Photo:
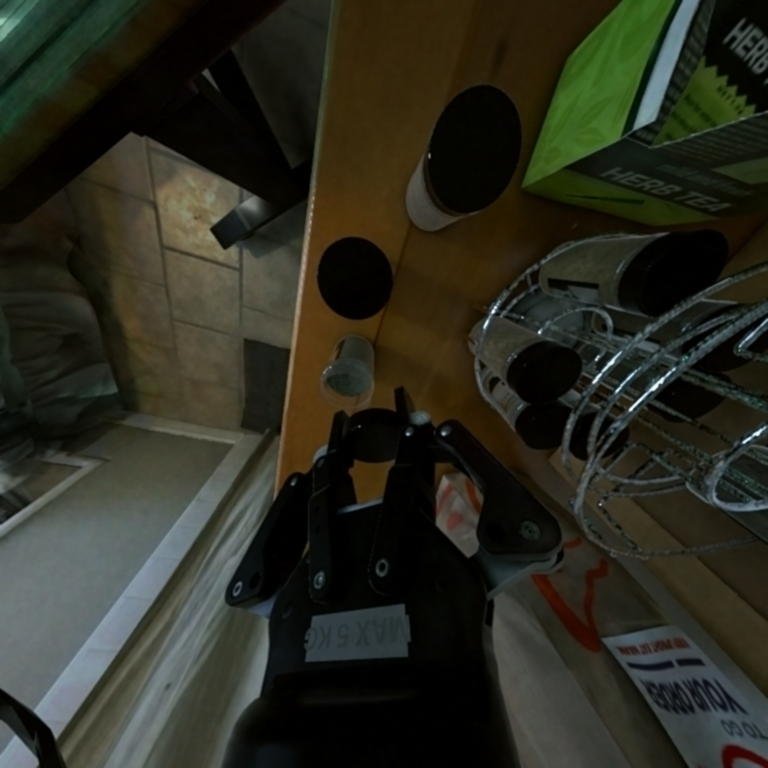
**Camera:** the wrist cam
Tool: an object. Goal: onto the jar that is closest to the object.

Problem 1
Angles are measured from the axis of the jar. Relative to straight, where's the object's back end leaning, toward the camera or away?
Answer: It's leaning away from the camera.
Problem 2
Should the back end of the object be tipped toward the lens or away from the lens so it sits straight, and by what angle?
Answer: Toward the lens, 11.5°
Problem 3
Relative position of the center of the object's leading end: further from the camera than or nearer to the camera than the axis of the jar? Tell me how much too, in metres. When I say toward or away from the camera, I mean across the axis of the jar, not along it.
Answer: further, 0.0080 m
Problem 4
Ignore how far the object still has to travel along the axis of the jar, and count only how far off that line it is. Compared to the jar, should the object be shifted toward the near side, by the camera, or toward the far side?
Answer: Toward the near side, 8.0 mm.
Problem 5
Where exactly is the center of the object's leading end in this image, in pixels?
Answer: (376, 429)
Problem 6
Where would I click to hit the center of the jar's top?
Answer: (347, 387)
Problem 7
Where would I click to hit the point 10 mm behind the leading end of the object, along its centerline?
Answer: (376, 442)
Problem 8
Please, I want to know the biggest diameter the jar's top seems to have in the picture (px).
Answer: 54 px
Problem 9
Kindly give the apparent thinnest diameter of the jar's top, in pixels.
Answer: 46 px
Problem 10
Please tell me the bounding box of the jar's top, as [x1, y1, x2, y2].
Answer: [319, 362, 373, 409]
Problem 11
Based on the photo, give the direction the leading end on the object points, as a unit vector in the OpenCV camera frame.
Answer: [-0.05, -0.65, 0.76]
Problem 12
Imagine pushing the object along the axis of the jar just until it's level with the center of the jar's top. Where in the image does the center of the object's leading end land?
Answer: (375, 398)
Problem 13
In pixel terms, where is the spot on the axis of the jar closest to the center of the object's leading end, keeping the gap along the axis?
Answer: (340, 417)
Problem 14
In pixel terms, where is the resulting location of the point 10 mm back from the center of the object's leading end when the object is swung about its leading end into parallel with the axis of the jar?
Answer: (376, 440)
